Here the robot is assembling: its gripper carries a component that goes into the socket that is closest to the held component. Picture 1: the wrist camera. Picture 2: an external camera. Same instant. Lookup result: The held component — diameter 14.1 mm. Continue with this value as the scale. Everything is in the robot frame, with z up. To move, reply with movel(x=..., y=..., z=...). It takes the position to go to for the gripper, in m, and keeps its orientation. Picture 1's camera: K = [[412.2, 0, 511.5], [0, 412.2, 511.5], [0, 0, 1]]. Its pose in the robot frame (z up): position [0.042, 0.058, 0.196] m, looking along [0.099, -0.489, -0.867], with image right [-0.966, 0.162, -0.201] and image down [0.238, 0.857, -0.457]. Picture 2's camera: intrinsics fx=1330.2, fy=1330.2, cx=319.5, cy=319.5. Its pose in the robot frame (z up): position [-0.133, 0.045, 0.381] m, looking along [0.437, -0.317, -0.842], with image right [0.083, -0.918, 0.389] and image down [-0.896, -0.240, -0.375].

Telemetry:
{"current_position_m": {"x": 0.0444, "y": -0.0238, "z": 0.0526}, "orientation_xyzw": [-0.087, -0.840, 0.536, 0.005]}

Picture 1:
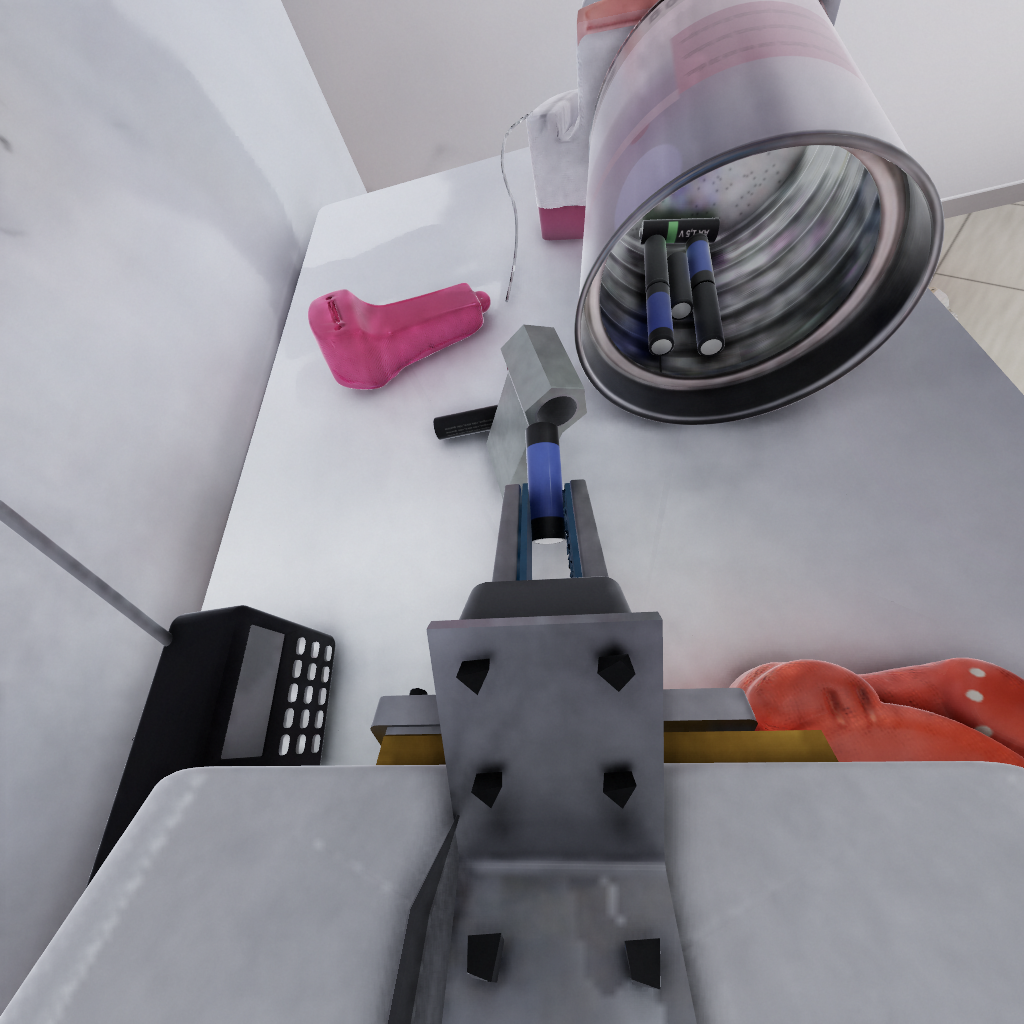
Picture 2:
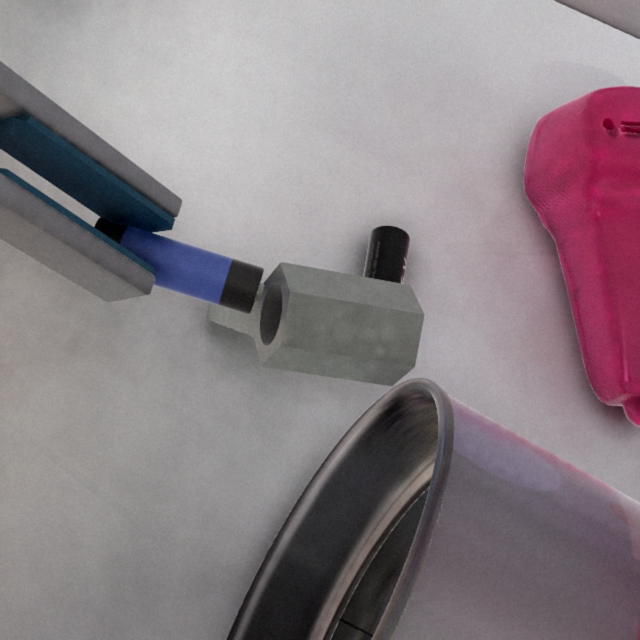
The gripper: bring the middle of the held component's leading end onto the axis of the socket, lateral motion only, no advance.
movel(x=0.0366, y=-0.0246, z=0.0560)
